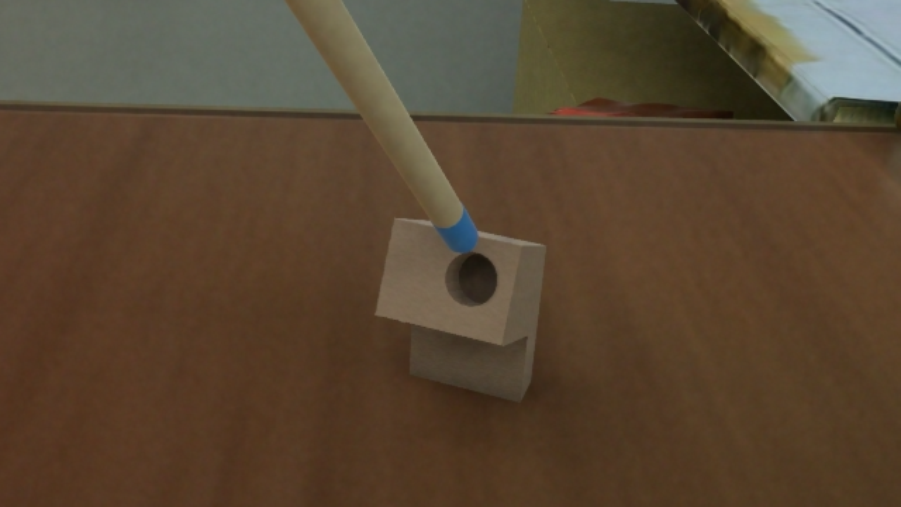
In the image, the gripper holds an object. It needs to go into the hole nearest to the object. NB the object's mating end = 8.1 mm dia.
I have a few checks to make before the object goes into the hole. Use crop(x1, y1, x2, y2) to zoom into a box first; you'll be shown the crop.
crop(350, 140, 570, 360)
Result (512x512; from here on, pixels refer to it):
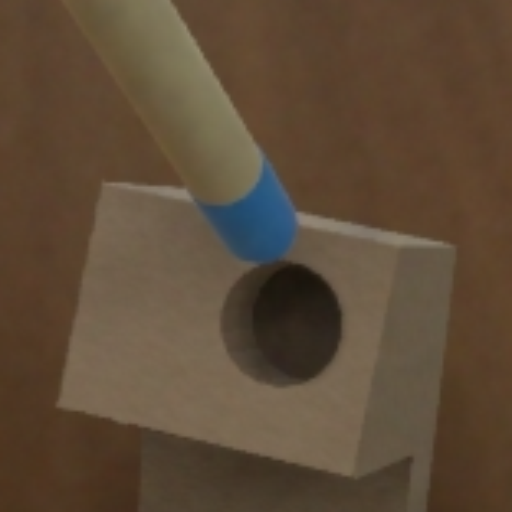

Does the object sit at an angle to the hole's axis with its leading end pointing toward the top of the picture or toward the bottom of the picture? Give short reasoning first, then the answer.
Leading end at (266, 237)
30 mm back along its center line: (172, 88)
If it were straight, that would be at (175, 236)
The difference has a component of 149.4 px toward the top of the picture
At about 11.31 px/mm, that's 149.4 / 11.31 = 13.2 mm
Its back end leans asin(13.2 / 30) = 26° that way, so its leading end points toward the bottom of the picture
Final answer: Down

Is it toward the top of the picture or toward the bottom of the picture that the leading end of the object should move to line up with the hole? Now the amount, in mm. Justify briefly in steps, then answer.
Leading end at (266, 237), hole at (281, 324)
Gap along the axis ≈ 13.8 mm
Pushed straight in, it lands at (300, 237)
Its miss has a component of 86.3 px toward the top of the picture
Scale that way ≈ 9.42 px/mm
Offset = 86.3 / 9.42 = 9.2 mm
Final answer: Down, 9.2 mm

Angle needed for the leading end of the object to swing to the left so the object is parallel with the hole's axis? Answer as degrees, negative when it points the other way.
2

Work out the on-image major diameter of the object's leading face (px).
71 px

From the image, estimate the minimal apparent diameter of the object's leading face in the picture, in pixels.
59 px

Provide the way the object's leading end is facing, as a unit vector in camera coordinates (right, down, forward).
[0.29, 0.43, 0.85]

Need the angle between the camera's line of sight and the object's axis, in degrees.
32°

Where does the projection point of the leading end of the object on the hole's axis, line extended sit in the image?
(245, 328)
